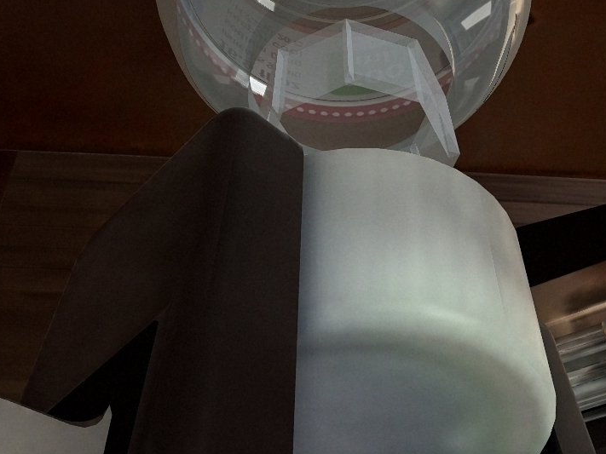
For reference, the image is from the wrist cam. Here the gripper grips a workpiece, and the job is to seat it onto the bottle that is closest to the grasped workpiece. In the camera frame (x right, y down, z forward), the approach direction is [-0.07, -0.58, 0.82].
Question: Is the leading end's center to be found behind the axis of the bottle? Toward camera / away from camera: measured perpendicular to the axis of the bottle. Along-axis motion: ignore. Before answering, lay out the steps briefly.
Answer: Leading end at [358, 273], bottle at [354, 161]
Gap along the axis ≈ 20.3 mm
Pushed straight on, it lands at [352, 143]
Its miss has a component of 18.3 px toward the viewer
Scale that way ≈ 6.8 px/mm
Offset = 18.3 / 6.8 = 2.7 mm
So: No
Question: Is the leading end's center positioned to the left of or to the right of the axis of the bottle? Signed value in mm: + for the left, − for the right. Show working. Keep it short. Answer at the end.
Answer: Leading end at [358, 273], bottle at [354, 161]
Gap along the axis ≈ 20.3 mm
Pushed straight on, it lands at [352, 143]
Its miss has a component of 1.6 px to the left
Scale that way ≈ 8.54 px/mm
Offset = 1.6 / 8.54 = 0.2 mm
So: 0.2
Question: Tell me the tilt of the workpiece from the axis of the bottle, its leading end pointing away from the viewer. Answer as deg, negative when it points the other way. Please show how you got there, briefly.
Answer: Leading end at [358, 273]
10 mm back along its center line: [361, 365]
If it were straight, that would be at [363, 363]
The difference has a component of 1.5 px away from the viewer
At about 7.68 px/mm, that's 1.5 / 7.68 = 0.2 mm
Its back end leans asin(0.2 / 10) = 1° that way, so its leading end points toward the viewer
So: -1
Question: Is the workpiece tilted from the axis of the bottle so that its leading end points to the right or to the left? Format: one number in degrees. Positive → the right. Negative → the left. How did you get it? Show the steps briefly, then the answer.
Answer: Leading end at [358, 273]
10 mm back along its center line: [361, 365]
If it were straight, that would be at [363, 363]
The difference has a component of 2.3 px to the left
At about 12.29 px/mm, that's 2.3 / 12.29 = 0.2 mm
Its back end leans asin(0.2 / 10) = 1° that way, so its leading end points to the right
So: 1
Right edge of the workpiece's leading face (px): [519, 265]
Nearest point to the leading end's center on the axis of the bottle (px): [361, 292]
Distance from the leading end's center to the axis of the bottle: 2.7 mm
